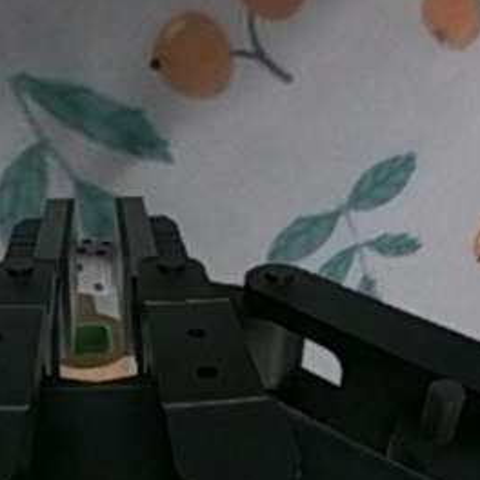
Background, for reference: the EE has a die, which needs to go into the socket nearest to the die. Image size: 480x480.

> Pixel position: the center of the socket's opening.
(86, 339)
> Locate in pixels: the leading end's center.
(95, 285)
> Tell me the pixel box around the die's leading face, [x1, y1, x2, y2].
[68, 272, 121, 299]
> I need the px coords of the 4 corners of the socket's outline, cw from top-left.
(62, 327), (106, 324), (110, 351), (64, 354)
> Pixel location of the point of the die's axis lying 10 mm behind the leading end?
(94, 250)
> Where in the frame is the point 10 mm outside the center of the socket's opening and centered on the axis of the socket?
(84, 307)
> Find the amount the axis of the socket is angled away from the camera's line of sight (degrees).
52
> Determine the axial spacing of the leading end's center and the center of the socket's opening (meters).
0.015
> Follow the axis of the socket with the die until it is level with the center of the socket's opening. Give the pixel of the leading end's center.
(96, 334)
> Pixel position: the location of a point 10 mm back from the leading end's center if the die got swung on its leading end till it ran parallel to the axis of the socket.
(94, 250)
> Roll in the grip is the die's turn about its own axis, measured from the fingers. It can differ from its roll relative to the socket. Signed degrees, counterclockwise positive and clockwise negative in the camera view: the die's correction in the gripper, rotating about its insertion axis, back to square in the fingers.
16°
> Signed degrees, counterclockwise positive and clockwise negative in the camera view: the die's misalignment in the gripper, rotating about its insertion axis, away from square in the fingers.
-16°
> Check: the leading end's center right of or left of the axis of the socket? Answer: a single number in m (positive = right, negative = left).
0.003
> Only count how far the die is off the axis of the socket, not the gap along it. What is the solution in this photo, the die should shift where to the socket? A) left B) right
A
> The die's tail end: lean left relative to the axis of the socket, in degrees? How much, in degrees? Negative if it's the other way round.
0
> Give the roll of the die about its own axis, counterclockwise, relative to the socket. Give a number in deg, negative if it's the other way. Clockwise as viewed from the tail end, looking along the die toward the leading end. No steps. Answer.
-20
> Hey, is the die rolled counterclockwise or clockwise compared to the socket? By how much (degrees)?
20 deg clockwise
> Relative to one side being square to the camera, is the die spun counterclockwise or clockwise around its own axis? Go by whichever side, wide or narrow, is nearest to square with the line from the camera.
clockwise
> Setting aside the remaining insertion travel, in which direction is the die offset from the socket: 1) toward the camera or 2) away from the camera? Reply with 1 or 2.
2
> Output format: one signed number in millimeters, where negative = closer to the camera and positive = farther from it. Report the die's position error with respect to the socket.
2
